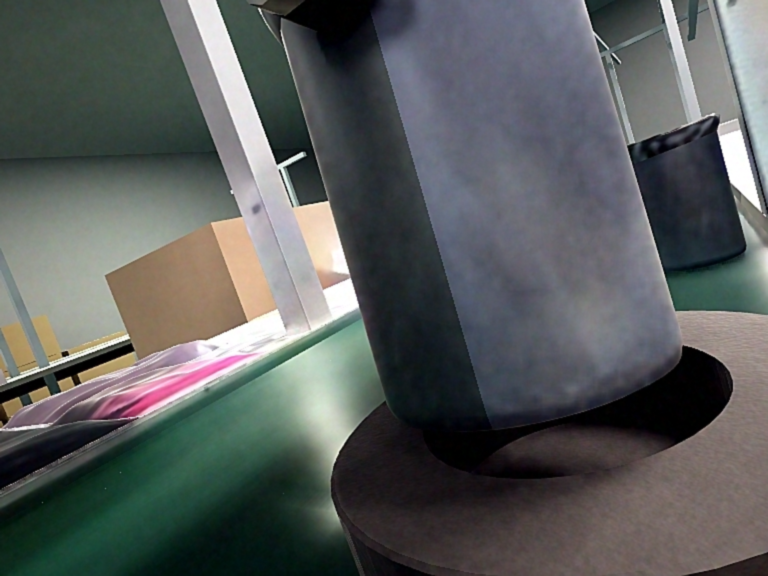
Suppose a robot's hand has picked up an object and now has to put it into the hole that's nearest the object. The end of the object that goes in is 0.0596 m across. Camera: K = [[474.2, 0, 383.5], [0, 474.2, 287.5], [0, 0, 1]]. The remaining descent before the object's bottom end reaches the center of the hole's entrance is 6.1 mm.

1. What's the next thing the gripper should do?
Tilt the object's upper end 7 degrees toward the camera, pivoting on its lower end. Shift the object 5.7 mm right and 4.0 mm away from the camera. Then guide it straight in.

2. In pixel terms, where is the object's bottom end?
(526, 381)

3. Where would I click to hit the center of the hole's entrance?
(559, 394)

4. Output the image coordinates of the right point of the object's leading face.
(675, 349)

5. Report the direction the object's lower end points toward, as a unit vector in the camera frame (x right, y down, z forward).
[0.28, 0.96, -0.01]

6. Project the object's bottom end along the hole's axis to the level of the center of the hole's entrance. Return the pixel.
(535, 408)

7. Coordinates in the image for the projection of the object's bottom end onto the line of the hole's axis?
(551, 368)
